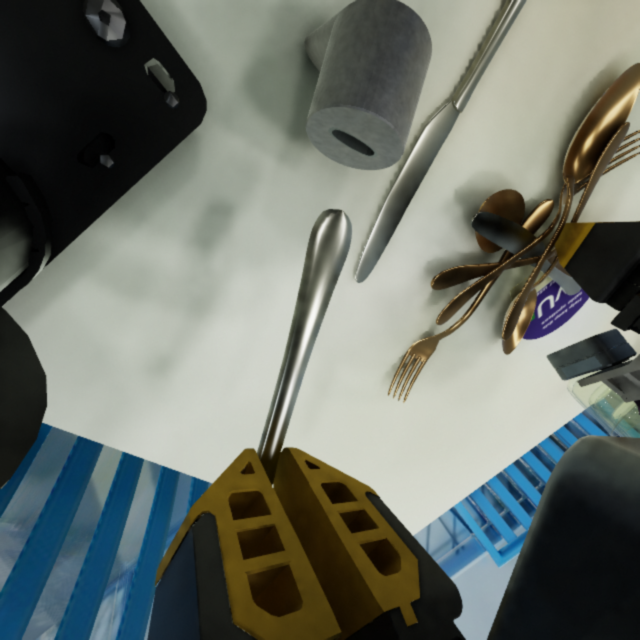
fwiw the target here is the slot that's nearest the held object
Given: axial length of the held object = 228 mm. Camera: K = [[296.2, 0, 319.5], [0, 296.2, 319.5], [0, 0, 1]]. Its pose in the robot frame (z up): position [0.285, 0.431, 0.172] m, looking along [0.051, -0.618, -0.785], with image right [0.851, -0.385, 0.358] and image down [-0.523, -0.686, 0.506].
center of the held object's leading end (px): (339, 210)
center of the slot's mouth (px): (353, 143)
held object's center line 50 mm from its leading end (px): (303, 337)
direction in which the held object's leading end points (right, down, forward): [0.27, -0.96, -0.02]
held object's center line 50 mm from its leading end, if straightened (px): (303, 336)
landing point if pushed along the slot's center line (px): (359, 138)

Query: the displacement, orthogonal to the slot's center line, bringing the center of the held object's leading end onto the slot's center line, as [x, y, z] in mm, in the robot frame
[-1.0, -1.4, -4.3]

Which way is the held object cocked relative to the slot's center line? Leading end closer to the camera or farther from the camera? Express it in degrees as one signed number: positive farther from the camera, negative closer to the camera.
1

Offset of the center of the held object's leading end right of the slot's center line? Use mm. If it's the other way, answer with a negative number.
2

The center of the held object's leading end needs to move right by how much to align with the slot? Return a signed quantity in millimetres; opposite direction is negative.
-2

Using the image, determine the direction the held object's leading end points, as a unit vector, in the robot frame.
[0.73, 0.57, -0.38]

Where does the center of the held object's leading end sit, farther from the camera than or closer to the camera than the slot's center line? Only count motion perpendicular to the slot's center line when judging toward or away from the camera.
closer

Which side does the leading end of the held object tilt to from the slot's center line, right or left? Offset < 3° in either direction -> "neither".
neither
